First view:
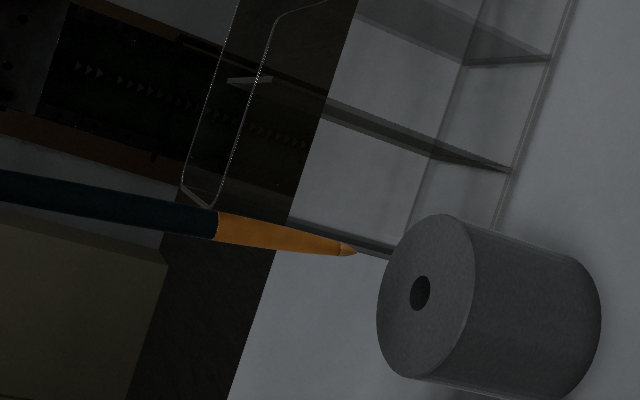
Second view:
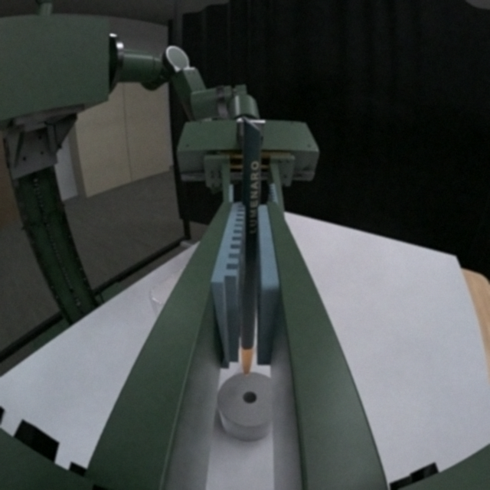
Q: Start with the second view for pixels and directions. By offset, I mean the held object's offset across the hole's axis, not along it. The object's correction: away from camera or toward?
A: Toward the camera.
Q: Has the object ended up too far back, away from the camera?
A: Yes
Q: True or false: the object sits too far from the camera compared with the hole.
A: True
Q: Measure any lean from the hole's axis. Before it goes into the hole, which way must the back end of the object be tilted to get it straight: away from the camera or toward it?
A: The back end must be tilted 6° away from the camera.
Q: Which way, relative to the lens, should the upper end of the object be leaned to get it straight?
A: Away from the lens
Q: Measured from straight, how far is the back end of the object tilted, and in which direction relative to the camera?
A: 6°, toward the camera
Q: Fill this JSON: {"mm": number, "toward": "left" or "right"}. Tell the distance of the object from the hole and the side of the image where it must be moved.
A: {"mm": 2.7, "toward": "right"}
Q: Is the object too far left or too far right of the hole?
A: left
